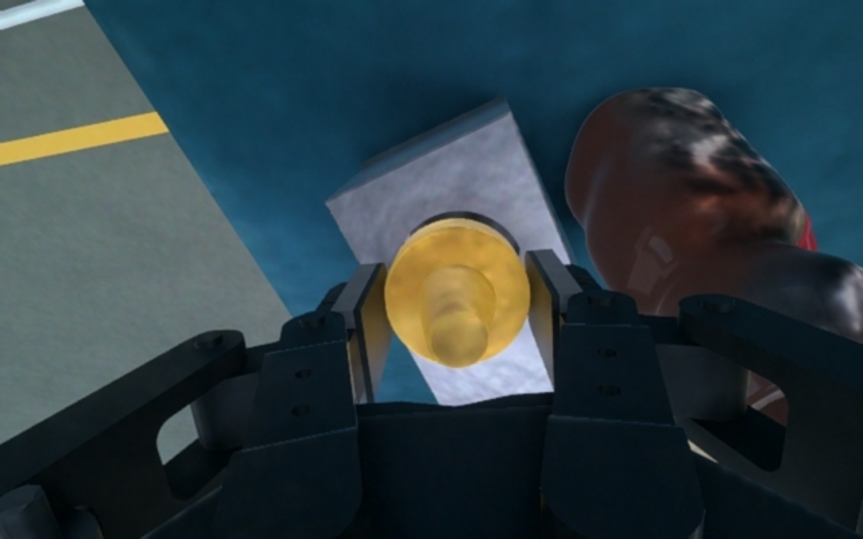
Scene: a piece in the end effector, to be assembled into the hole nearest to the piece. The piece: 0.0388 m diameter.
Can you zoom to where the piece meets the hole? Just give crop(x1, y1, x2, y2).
crop(330, 160, 620, 450)
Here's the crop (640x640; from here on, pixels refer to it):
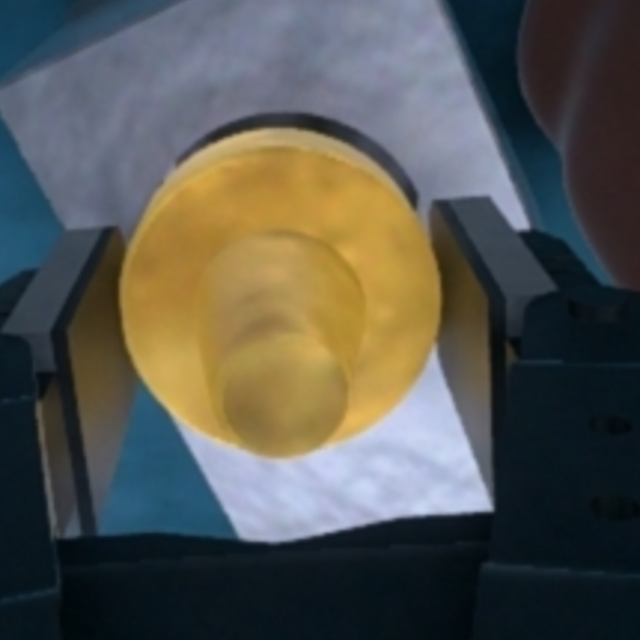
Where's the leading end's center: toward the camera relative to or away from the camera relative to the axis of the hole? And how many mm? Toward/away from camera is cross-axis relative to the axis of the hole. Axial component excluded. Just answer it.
Toward, 0.1 mm
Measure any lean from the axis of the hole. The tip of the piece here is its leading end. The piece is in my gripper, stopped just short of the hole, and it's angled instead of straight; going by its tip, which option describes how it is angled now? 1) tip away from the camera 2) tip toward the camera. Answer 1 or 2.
1
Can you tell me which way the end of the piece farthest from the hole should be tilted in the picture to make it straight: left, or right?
Left
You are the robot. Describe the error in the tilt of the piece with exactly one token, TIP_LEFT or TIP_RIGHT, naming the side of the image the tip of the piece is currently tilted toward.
TIP_LEFT
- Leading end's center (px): (278,270)
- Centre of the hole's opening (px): (286,248)
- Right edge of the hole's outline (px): (427,270)
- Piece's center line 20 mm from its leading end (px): (279,317)
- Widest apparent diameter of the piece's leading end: 288 px
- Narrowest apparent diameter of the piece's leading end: 275 px
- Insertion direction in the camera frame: [0.11, -0.38, 0.92]
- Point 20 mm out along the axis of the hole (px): (276,311)
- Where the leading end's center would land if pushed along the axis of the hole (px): (282,247)
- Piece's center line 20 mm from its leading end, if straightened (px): (267,338)
